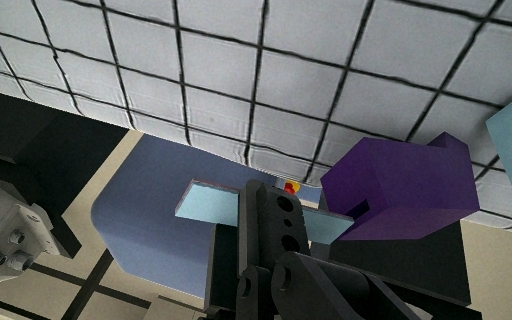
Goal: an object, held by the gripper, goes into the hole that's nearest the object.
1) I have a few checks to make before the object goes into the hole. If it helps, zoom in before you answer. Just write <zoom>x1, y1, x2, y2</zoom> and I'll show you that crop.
<zoom>200, 90, 430, 320</zoom>
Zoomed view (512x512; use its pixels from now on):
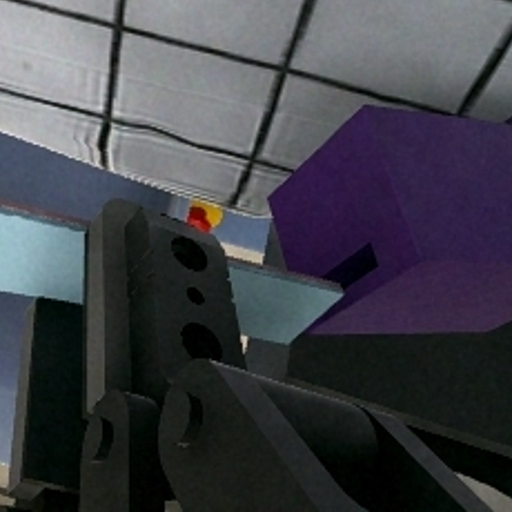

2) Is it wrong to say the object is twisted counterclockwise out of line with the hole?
No

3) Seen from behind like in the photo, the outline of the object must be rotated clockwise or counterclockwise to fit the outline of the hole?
clockwise

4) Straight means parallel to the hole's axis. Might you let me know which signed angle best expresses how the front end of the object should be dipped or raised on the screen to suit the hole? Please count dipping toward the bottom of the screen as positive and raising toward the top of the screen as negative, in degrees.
-10°

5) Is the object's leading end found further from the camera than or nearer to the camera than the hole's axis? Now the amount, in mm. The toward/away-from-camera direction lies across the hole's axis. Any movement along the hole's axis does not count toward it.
further, 3 mm

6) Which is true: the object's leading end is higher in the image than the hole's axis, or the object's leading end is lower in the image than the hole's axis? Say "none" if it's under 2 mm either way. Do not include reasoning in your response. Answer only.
lower

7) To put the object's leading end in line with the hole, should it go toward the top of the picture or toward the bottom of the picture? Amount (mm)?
up, 8 mm

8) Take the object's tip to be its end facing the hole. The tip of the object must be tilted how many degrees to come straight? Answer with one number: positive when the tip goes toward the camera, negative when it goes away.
+5°

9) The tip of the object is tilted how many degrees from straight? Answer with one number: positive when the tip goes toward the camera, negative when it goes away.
-5°

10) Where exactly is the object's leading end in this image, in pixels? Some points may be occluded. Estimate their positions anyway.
(312,314)

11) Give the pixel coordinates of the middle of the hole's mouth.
(342,276)

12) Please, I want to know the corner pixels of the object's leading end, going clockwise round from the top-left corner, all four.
(283,333), (340,283), (344,294), (287,344)

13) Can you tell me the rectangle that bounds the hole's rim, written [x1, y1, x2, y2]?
[309, 241, 378, 307]

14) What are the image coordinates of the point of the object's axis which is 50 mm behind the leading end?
(102,269)

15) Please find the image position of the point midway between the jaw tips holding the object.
(117,299)

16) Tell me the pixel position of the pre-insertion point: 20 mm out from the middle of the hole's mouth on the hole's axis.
(261,274)

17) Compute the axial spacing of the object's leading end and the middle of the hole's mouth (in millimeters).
5 mm

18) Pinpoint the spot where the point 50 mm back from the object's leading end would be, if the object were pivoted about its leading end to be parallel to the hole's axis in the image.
(88,315)

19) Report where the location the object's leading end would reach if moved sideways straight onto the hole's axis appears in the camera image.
(321,275)

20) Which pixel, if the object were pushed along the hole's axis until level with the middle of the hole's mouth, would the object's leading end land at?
(333,314)
